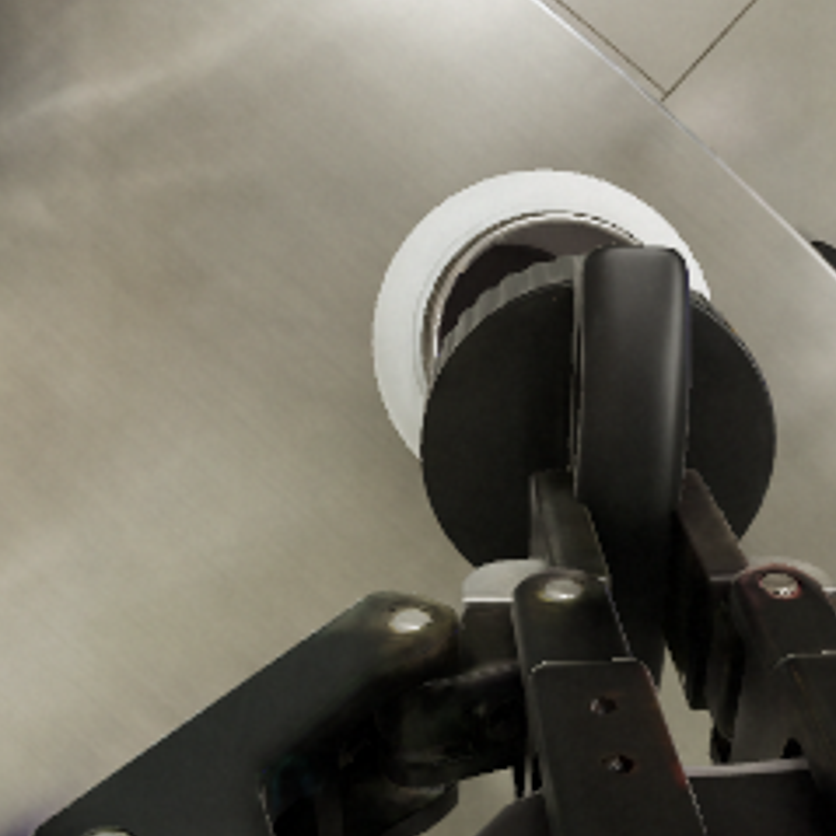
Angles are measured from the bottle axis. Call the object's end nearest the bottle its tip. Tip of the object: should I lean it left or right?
Left.
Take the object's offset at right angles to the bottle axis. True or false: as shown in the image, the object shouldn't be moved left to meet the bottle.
False
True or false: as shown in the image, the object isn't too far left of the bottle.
True
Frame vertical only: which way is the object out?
Toward the bottom
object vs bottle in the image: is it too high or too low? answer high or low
low
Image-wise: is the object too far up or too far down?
Too far down
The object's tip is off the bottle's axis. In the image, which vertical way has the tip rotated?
Up
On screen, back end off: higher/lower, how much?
Lower, 15°
